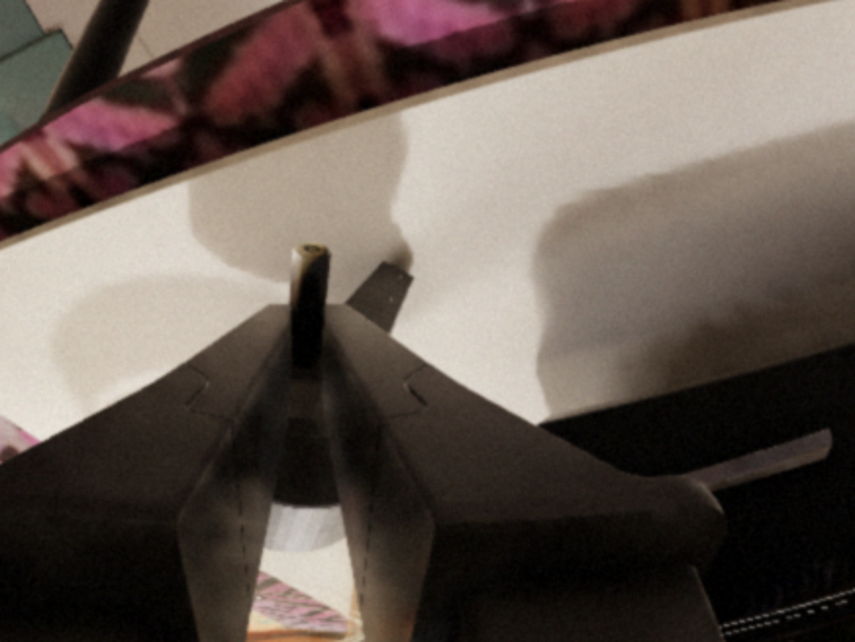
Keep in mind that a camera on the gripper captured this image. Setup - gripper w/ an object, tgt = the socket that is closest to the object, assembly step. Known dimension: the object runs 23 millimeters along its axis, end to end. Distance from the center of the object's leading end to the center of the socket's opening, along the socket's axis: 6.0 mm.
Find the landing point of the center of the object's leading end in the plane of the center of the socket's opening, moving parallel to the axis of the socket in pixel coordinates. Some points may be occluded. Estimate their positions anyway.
(298, 378)

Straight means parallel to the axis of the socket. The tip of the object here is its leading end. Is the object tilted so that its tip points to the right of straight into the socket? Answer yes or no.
yes

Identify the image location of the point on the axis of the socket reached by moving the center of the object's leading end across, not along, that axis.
(310, 391)

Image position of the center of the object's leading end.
(302, 361)

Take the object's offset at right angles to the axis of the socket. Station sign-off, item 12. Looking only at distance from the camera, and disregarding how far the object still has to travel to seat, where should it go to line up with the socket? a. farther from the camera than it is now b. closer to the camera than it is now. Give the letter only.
b

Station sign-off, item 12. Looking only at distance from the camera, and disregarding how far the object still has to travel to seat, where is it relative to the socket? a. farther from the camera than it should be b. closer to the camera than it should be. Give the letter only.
a

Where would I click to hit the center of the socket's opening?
(306, 407)

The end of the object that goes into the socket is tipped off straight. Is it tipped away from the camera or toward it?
toward

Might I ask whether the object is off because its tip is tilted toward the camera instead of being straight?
Yes

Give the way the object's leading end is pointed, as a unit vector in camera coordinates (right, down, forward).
[-0.08, 0.85, 0.51]

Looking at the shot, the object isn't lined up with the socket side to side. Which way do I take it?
Right
